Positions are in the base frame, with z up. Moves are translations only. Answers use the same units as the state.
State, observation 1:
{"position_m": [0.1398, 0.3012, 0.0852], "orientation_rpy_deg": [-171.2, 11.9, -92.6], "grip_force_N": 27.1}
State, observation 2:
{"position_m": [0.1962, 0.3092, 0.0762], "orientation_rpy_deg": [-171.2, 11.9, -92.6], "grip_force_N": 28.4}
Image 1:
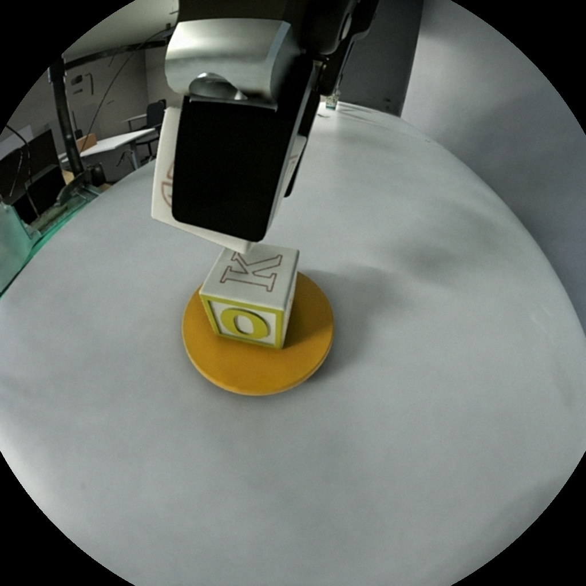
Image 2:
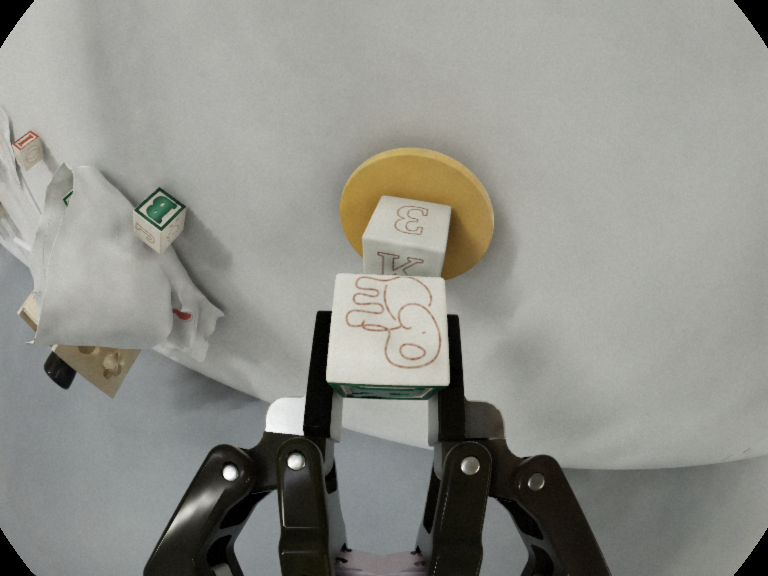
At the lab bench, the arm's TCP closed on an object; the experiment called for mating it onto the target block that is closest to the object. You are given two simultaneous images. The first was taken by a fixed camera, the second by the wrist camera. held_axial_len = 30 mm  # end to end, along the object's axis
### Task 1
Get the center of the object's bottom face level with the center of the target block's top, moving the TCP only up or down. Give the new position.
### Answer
[0.1962, 0.3092, 0.0557]

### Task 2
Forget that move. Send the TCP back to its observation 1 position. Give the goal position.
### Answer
[0.1398, 0.3012, 0.0852]

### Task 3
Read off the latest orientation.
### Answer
[-171.2, 11.9, -92.6]

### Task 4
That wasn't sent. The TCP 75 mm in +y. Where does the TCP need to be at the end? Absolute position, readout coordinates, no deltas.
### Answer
[0.1962, 0.3842, 0.0762]
